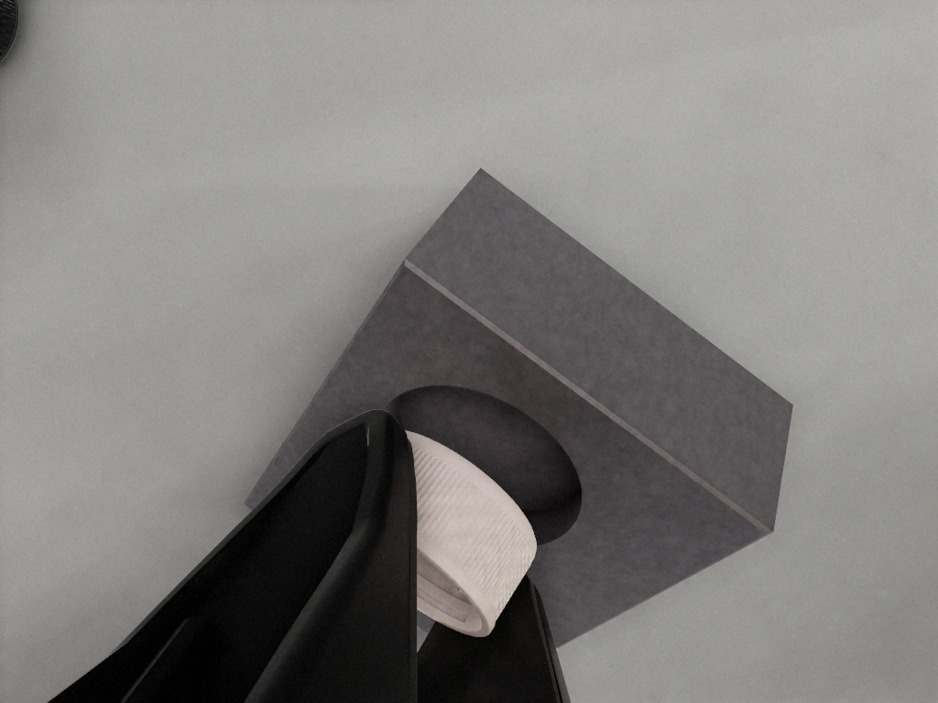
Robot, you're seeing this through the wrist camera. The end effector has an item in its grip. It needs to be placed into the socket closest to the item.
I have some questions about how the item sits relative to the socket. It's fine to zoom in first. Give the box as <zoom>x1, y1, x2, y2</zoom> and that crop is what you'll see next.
<zoom>270, 270, 610, 610</zoom>
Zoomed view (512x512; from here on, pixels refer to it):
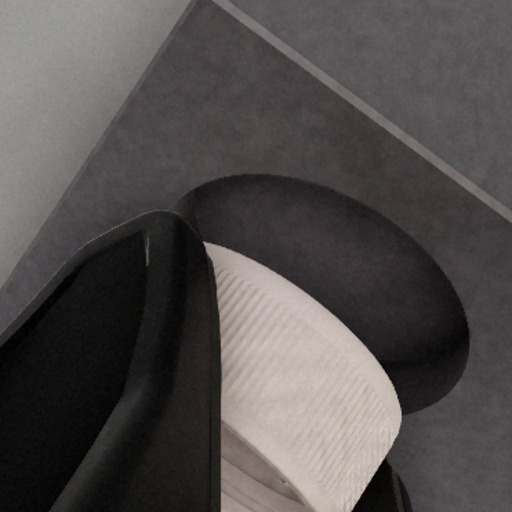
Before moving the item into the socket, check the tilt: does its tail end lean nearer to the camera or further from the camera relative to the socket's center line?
further
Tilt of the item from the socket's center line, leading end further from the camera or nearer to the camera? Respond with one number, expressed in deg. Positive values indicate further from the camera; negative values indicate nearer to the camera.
-17
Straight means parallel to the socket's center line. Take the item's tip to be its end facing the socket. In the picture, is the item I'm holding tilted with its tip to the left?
No
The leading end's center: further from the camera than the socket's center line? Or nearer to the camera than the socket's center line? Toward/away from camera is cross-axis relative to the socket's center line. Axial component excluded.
nearer
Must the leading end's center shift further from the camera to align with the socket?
yes
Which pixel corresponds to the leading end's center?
[279, 334]
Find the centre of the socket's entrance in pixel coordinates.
[308, 303]
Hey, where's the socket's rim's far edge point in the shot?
[263, 387]
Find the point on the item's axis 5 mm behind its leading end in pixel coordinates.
[250, 375]
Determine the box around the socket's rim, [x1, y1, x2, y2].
[159, 174, 468, 418]
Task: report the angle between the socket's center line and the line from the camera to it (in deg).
52
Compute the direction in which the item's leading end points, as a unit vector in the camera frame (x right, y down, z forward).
[0.56, -0.69, 0.46]
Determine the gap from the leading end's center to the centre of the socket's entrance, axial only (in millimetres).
6.0
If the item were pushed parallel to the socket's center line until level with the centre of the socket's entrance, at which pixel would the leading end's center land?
[302, 292]
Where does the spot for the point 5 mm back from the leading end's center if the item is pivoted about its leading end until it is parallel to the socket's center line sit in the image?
[259, 372]
